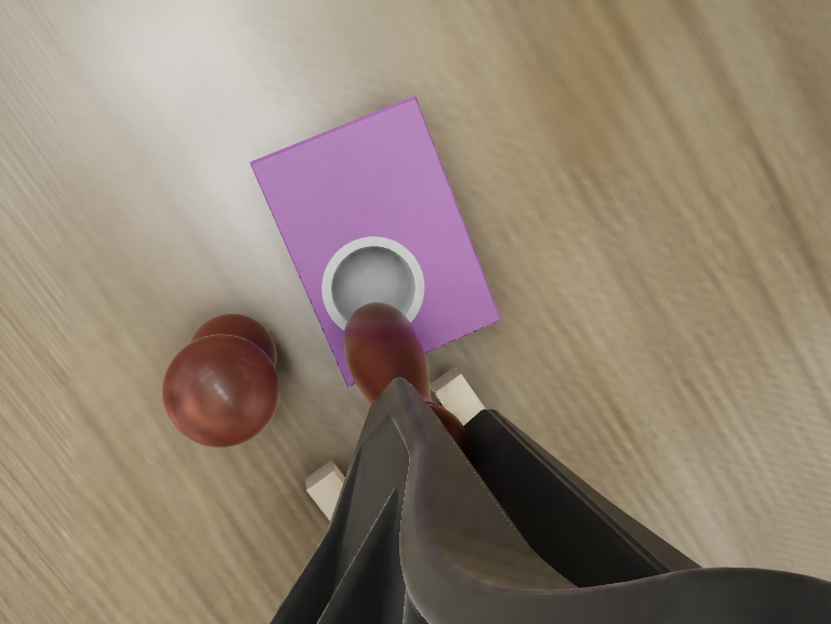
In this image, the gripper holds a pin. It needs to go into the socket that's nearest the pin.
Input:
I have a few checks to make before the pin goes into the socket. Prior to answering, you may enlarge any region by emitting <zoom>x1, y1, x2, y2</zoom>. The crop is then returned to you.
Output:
<zoom>210, 180, 510, 480</zoom>
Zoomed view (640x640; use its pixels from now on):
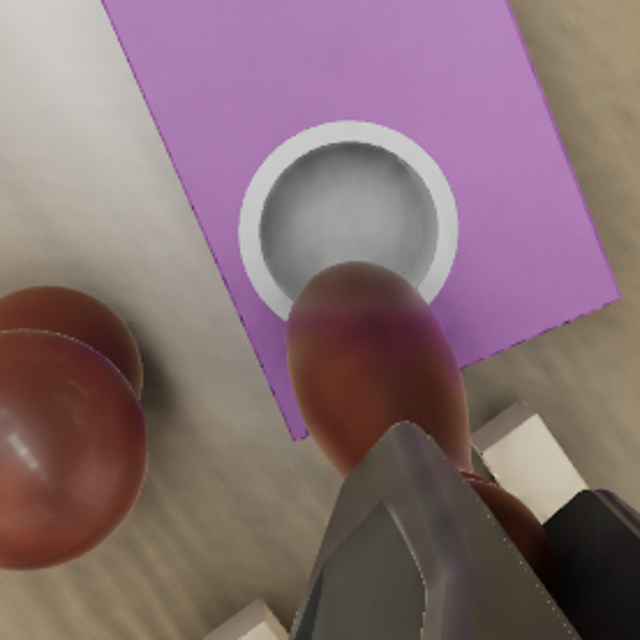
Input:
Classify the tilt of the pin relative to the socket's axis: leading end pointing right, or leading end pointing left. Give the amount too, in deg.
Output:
left, 1°
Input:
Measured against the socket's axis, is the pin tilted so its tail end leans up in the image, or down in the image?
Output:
down
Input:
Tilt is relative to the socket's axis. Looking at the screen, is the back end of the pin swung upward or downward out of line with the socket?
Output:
downward
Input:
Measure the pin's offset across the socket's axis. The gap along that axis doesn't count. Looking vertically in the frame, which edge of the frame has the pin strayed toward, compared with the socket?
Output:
The bottom edge
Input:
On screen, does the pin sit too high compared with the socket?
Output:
No
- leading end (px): (353,321)
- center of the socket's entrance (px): (349,231)
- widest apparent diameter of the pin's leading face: 135 px
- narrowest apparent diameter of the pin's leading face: 124 px
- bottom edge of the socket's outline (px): (350,320)
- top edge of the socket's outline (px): (349,141)
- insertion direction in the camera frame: [-0.17, -0.14, 0.98]
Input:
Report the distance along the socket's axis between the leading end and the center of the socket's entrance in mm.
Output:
Can't tell exactly from nearly end-on: roughly 0 to 13 mm. A look from the side would help.
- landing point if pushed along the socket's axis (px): (349,315)
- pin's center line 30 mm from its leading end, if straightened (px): (387,368)
